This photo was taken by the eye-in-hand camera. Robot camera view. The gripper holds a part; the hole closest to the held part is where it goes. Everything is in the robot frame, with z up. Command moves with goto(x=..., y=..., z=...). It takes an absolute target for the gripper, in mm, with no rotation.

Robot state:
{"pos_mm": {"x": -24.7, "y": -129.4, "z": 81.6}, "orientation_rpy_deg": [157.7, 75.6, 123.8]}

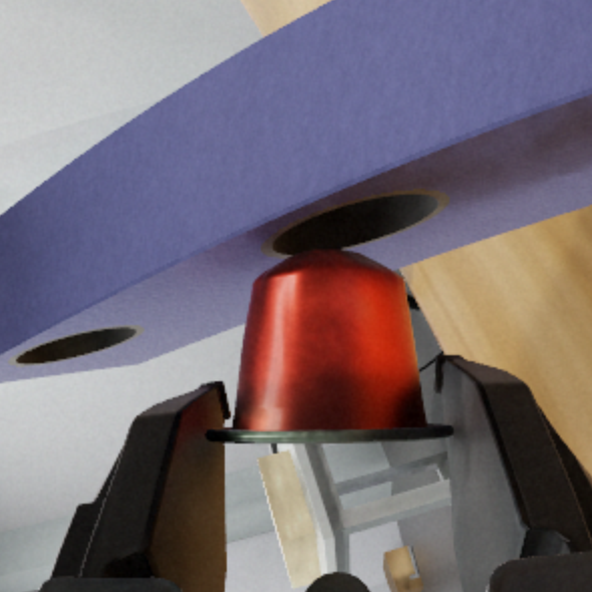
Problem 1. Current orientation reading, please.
[157.7, 75.6, 123.8]
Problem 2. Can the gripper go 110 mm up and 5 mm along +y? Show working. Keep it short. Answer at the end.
Now at {"x": -24.7, "y": -129.4, "z": 81.6}
Move by {"x": 0.0, "y": 5.0, "z": 110.0}
x: -24.7 + 0.0 = -24.7
y: -129.4 + 5.0 = -124.4
z: 81.6 + 110.0 = 191.6
Answer: goto(x=-24.7, y=-124.4, z=191.6)
